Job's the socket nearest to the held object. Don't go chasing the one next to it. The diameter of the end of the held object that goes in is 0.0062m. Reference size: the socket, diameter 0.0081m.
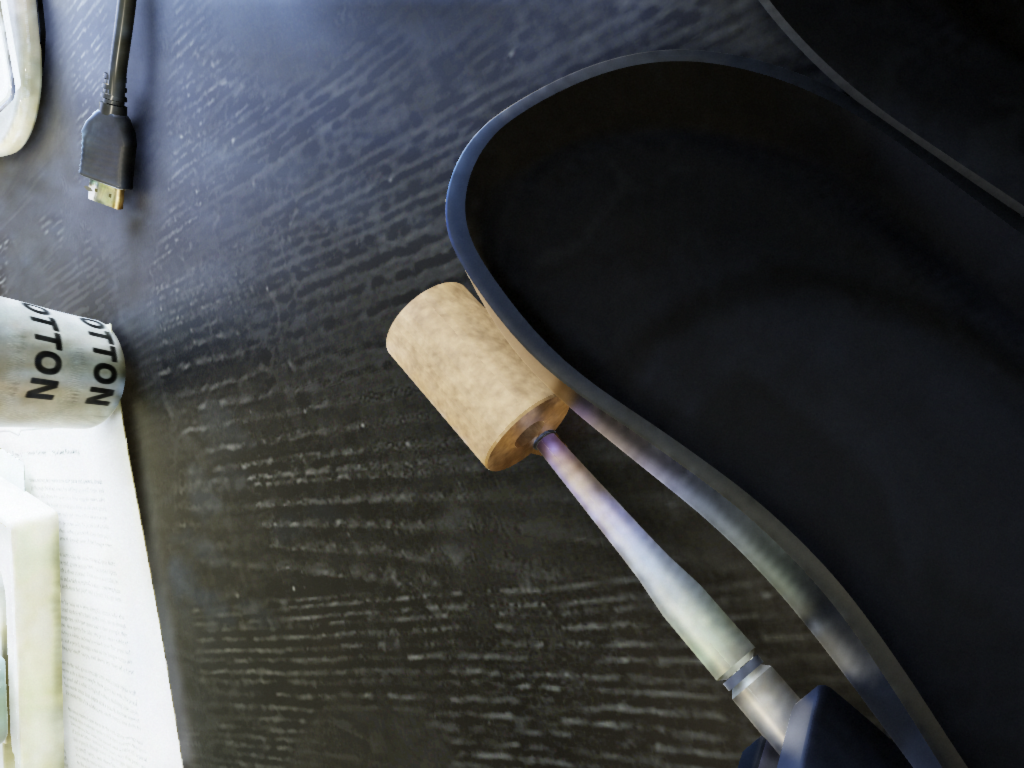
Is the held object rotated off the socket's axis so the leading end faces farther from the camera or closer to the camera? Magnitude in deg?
5 degrees farther
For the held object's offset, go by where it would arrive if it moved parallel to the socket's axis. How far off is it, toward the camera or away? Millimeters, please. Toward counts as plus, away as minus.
-7.7 mm
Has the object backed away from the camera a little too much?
Yes
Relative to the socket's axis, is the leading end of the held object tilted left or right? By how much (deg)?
2 degrees right
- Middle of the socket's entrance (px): [529, 434]
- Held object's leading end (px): [543, 438]
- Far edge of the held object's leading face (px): [546, 442]
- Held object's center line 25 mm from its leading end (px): [616, 524]
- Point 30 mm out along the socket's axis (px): [627, 542]
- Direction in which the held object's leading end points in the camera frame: [-0.58, -0.68, 0.45]
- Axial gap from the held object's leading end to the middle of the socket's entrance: 0.4 mm
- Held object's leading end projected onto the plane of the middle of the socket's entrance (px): [542, 437]
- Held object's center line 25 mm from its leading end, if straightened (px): [620, 524]
